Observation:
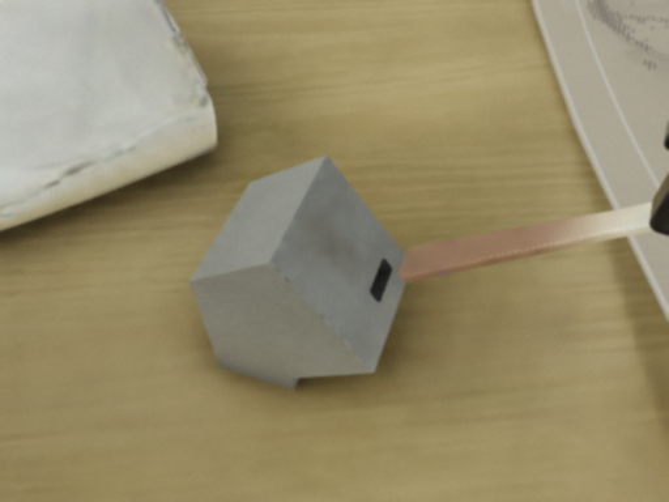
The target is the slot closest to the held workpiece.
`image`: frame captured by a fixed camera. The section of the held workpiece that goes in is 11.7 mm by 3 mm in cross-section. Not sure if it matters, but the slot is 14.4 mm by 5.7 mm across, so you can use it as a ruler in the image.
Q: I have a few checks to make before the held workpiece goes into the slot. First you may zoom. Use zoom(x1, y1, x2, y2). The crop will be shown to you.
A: zoom(300, 100, 570, 370)
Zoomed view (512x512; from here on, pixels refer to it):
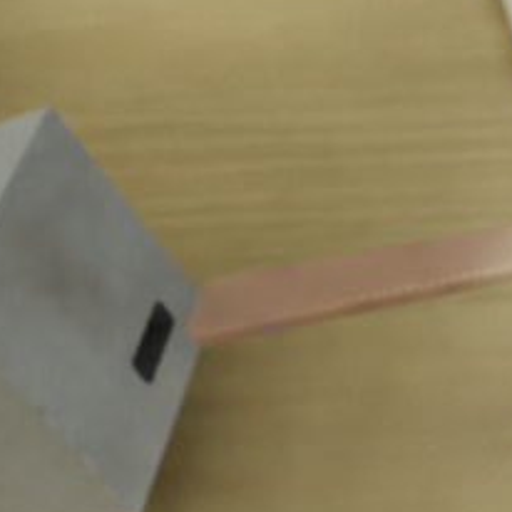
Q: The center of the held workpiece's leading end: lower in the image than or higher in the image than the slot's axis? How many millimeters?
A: Higher, 3.0 mm
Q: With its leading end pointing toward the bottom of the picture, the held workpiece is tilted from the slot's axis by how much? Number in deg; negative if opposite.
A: 0
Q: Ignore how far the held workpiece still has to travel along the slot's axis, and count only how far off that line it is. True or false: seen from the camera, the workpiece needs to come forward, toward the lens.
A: False
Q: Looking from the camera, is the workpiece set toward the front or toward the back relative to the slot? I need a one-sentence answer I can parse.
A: It is set toward the front.
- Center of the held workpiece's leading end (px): (195, 314)
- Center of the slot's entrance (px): (153, 341)
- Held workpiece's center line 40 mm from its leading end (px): (449, 264)
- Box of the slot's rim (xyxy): [130, 297, 175, 387]
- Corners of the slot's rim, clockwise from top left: (157, 297), (175, 319), (150, 387), (130, 364)
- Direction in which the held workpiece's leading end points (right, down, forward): [-0.75, 0.18, 0.64]
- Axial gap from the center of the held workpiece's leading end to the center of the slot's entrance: 14.7 mm
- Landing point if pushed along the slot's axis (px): (119, 329)
